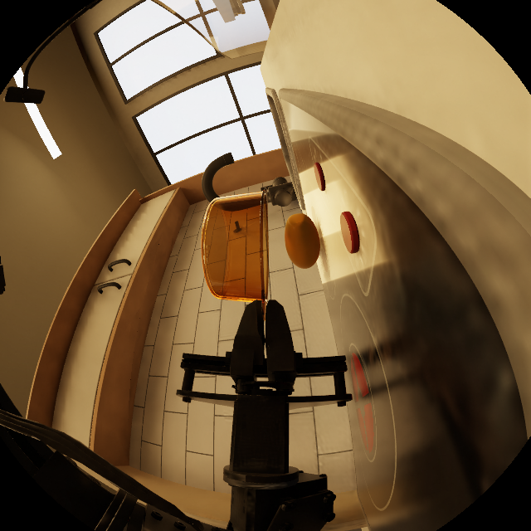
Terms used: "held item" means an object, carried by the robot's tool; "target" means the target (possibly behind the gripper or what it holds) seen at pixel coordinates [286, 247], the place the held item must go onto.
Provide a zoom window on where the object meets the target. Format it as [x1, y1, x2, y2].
[160, 140, 360, 340]
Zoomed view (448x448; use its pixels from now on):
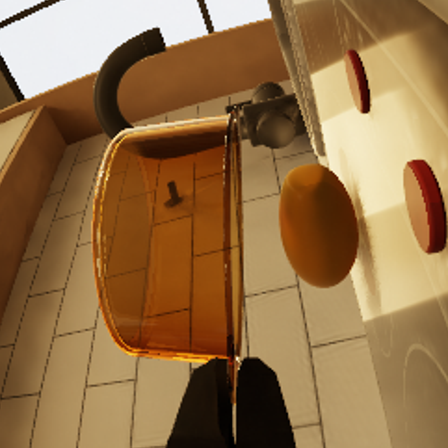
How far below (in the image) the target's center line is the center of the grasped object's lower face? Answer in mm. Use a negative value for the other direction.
-3.2
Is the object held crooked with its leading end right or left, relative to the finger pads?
right
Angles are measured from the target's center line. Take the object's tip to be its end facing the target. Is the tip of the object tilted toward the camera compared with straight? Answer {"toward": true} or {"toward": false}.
{"toward": false}
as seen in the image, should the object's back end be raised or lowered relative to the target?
it should be lowered.
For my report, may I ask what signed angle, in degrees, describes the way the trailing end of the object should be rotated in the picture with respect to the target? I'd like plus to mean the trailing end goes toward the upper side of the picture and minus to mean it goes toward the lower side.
-12.4°
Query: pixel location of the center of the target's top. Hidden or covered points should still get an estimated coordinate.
(282, 240)
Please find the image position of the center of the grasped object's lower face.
(238, 240)
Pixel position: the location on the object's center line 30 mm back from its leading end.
(150, 241)
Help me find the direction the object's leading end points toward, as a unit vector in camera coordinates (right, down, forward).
[1.00, -0.01, -0.05]
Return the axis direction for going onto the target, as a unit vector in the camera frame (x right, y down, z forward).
[0.96, -0.21, -0.17]
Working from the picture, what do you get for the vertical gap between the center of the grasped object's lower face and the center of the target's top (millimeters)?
14.2 mm
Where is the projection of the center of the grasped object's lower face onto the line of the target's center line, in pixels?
(241, 249)
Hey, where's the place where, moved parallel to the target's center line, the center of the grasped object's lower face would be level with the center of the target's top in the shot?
(280, 230)
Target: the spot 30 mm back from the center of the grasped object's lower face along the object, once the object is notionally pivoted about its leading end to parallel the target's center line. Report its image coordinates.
(155, 260)
